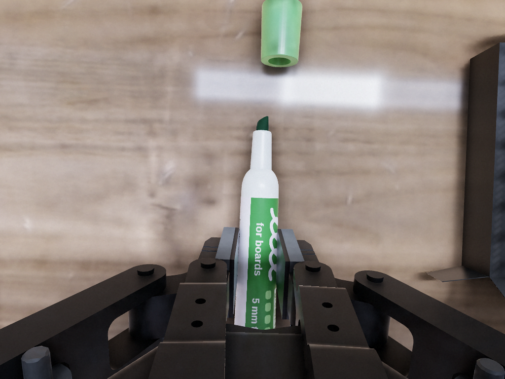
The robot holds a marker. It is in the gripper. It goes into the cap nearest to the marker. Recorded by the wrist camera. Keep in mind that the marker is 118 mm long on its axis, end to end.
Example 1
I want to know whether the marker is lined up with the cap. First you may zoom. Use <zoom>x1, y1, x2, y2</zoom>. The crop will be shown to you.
<zoom>160, 20, 370, 230</zoom>
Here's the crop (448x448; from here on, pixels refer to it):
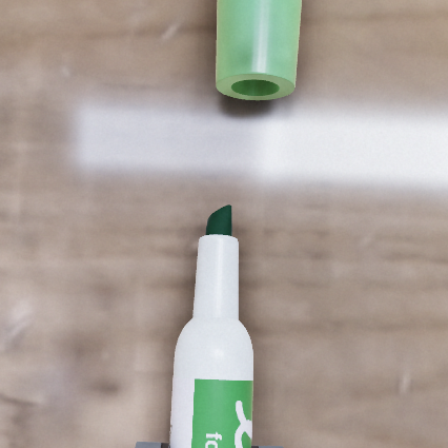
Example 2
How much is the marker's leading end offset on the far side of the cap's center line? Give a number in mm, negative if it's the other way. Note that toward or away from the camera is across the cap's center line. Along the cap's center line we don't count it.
2.6
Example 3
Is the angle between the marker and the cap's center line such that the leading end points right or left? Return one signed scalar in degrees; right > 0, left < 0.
0
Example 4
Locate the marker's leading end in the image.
[224, 205]
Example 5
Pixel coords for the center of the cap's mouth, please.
[255, 87]
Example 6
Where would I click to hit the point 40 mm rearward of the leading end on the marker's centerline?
[216, 403]
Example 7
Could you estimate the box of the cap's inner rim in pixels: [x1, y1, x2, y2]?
[231, 79, 279, 95]
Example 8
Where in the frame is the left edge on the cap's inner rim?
[230, 87]
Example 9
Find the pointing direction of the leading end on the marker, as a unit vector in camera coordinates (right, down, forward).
[0.04, -1.00, 0.01]
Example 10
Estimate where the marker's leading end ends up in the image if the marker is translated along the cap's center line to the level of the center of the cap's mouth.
[229, 91]
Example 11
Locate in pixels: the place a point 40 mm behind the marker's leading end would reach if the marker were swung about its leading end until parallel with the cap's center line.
[214, 403]
